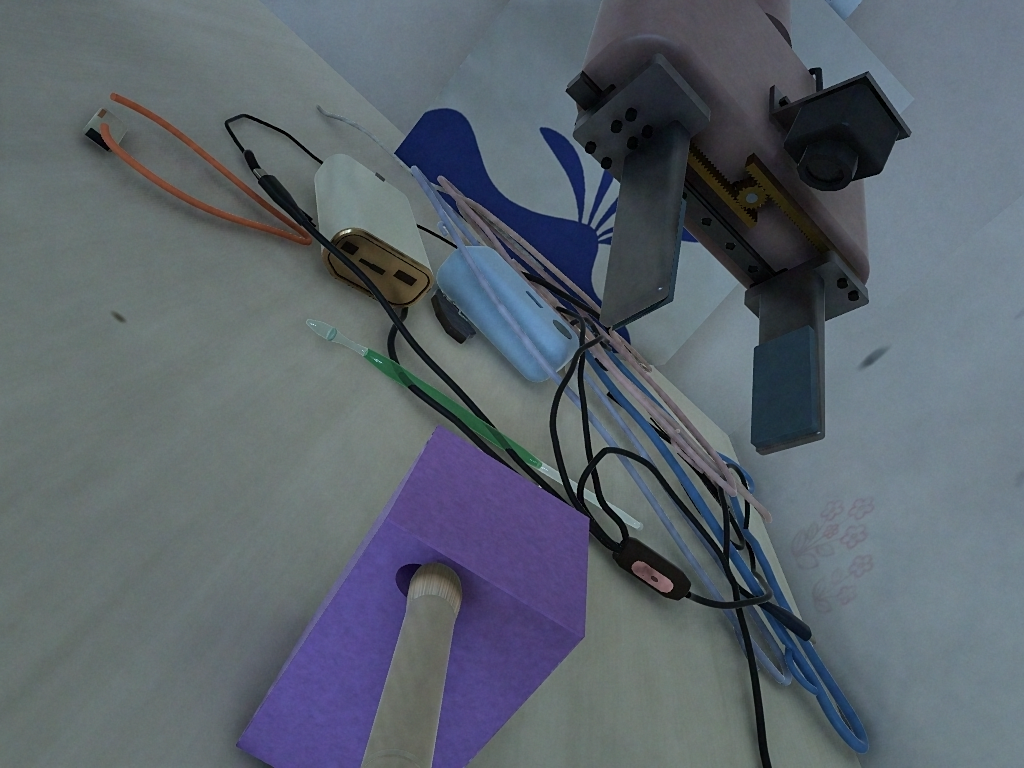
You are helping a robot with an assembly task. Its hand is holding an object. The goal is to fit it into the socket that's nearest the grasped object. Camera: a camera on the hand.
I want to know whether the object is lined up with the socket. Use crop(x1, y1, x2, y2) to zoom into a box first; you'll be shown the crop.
crop(310, 430, 580, 700)
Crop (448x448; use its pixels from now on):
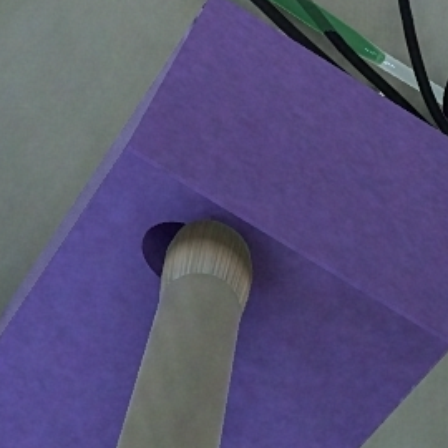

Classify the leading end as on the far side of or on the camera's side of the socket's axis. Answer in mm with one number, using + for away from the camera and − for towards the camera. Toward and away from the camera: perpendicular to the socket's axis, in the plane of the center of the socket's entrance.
-4.3

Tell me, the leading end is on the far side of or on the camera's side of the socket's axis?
camera's side

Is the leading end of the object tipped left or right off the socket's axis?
left

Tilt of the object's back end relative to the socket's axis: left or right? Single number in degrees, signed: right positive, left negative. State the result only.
+4

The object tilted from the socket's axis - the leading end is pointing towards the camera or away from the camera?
away
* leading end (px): x=214, y=242
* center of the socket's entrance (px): x=184, y=257
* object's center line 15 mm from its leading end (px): x=197, y=320
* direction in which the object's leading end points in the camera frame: [0.01, -0.25, 0.97]
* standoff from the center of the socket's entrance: 0.9 mm
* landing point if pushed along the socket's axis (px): x=216, y=238
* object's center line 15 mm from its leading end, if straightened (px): x=180, y=334
